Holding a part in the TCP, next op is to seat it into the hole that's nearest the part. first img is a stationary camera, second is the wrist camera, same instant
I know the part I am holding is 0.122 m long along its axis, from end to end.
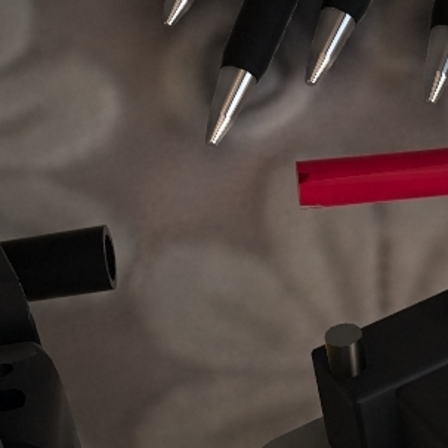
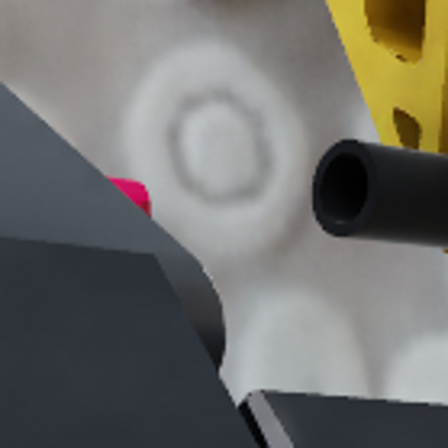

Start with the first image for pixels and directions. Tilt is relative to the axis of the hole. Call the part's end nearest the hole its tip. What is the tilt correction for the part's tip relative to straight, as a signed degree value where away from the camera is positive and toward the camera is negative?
+4.9°
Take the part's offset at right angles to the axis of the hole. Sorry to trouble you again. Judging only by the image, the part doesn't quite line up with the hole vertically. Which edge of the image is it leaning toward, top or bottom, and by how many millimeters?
Top, 7 mm
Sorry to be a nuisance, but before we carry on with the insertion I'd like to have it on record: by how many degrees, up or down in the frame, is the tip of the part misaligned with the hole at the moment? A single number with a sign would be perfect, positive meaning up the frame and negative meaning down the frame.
+3.7°
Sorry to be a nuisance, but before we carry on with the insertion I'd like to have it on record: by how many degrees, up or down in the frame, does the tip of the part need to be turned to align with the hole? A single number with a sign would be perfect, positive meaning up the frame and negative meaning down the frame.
-3.7°
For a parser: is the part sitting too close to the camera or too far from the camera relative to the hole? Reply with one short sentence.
It is too far from the camera.
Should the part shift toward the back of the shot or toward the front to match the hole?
Toward the front
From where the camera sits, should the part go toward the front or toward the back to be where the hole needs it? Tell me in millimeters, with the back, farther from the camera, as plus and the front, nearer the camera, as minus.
-1 mm
